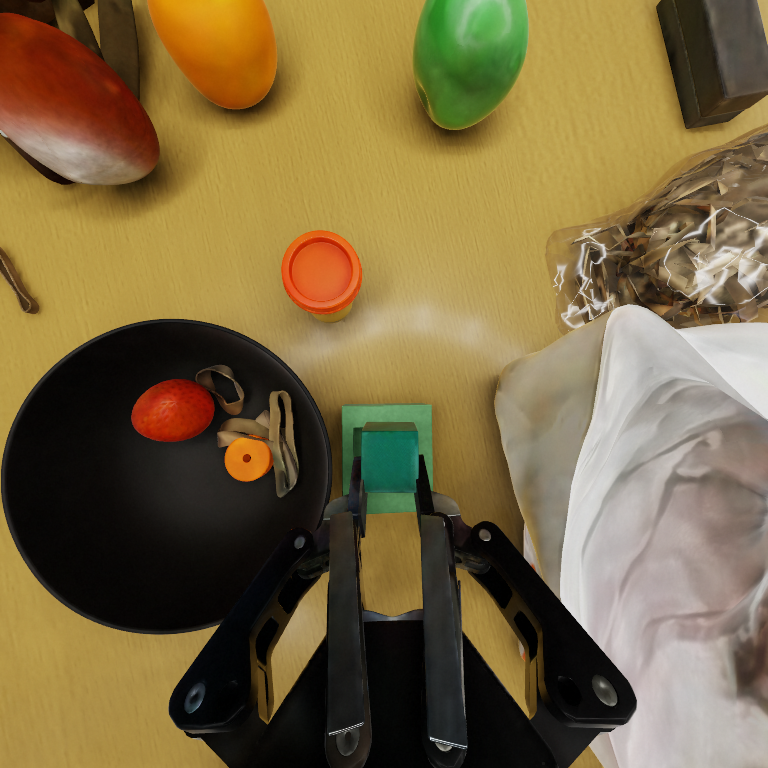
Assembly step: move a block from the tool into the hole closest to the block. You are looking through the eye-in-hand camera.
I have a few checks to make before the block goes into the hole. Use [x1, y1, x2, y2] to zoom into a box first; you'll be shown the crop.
[330, 380, 470, 520]
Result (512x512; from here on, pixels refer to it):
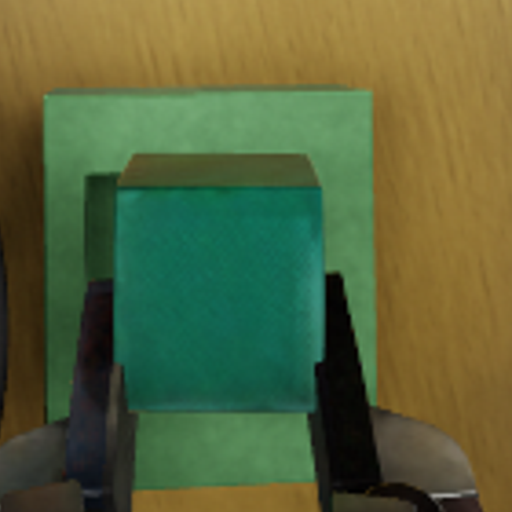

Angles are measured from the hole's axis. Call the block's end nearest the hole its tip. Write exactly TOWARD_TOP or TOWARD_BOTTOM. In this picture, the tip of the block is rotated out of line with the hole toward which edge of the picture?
TOWARD_TOP

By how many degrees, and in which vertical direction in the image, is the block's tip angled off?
5.5° up

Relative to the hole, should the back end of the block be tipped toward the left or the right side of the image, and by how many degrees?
Toward the right side, 7.5 degrees

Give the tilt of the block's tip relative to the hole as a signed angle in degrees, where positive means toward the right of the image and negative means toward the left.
+7.5°

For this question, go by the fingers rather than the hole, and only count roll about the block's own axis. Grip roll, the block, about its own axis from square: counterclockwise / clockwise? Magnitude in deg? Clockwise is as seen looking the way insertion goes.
Clockwise, 2.8°

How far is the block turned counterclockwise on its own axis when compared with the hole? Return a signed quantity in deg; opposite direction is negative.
-0.3

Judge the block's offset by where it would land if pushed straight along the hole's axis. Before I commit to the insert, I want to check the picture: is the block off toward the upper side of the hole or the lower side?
It's off toward the upper side in the picture.

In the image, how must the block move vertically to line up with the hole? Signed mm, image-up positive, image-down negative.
-7.9 mm

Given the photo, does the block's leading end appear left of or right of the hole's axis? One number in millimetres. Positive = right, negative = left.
+7.5

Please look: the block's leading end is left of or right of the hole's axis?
Right
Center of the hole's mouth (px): (169, 265)
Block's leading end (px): (220, 250)
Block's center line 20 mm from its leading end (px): (216, 292)
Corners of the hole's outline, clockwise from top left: (82, 173), (253, 169), (255, 356), (83, 363)
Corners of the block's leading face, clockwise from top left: (130, 151), (310, 152), (309, 349), (132, 346)

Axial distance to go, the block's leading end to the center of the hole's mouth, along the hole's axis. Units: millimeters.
Unclear from nearly end-on: probably 16 to 36 mm. A look from the side would settle it.
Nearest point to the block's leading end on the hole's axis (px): (176, 298)
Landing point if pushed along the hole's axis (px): (207, 224)
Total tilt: 9.3°
